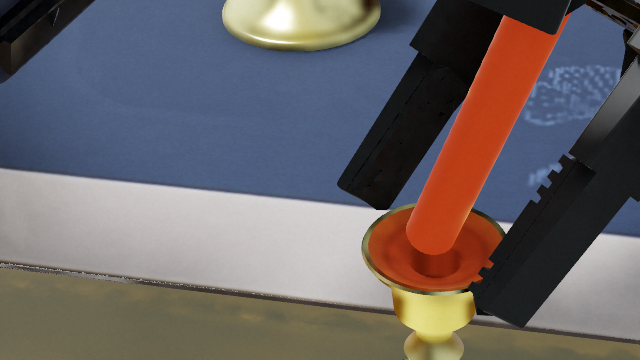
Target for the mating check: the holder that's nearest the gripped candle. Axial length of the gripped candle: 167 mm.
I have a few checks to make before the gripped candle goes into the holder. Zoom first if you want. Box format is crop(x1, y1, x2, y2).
crop(320, 40, 640, 360)
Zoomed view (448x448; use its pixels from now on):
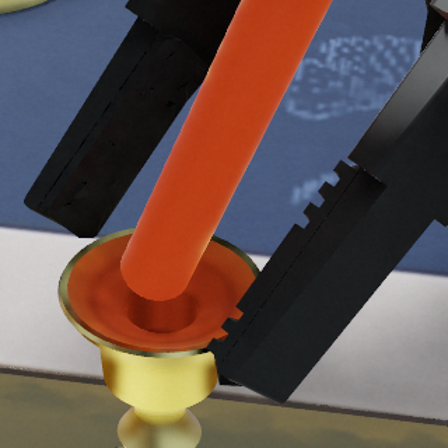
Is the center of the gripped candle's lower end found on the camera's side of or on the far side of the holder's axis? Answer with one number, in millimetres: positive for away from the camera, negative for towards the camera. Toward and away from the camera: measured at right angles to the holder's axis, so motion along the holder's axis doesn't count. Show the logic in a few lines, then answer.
Lower end at (152, 275), holder at (162, 286)
Gap along the axis ≈ 5.0 mm
Pushed straight in, it lands at (152, 299)
Its miss has a component of 12.9 px towards the camera
Scale that way ≈ 3.7 px/mm
Offset = 12.9 / 3.7 = 3.5 mm
=> -3.5
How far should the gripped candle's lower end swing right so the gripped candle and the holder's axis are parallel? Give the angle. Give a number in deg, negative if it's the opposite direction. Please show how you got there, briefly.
Lower end at (152, 275)
50 mm back along its center line: (252, 70)
If it were straight, that would be at (156, 10)
The difference has a component of 95.6 px right
At about 6.85 px/mm, that's 95.6 / 6.85 = 14.0 mm
Its upper end leans asin(14.0 / 50) = 16° that way, so its lower end points left
=> 16
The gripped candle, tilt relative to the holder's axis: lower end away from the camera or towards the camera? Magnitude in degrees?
14 degrees away
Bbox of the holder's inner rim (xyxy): [71, 232, 253, 345]
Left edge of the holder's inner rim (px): (70, 284)
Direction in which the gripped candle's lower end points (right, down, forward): [-0.23, 0.62, 0.75]
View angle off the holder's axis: 52 degrees
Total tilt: 21 degrees
